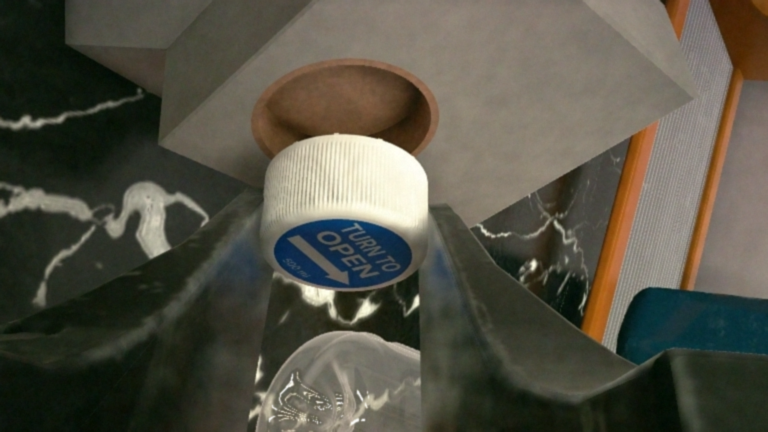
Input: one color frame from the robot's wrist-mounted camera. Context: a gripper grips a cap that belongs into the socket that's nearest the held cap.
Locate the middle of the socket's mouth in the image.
[345, 125]

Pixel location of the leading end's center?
[346, 183]

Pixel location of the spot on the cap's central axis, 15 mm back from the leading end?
[343, 252]

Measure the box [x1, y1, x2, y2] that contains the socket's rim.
[259, 64, 431, 175]

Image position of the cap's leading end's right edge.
[427, 184]

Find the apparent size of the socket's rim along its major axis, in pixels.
172 px

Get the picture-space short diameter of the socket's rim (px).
111 px

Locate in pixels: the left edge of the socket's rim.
[260, 131]

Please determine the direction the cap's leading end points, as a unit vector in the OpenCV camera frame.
[0.02, -0.84, 0.54]

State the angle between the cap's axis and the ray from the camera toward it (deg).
55°

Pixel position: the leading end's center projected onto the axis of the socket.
[348, 152]

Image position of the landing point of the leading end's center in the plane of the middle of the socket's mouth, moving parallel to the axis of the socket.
[344, 156]

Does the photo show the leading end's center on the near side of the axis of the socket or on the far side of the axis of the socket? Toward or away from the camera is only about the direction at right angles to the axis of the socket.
far side

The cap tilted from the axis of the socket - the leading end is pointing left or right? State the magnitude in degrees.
right, 6°

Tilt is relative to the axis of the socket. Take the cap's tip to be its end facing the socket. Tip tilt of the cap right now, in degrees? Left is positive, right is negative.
-6°

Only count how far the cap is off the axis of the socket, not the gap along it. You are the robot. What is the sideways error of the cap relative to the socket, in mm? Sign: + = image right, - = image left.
-0.6 mm

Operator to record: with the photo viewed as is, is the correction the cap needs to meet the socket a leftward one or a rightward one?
Rightward
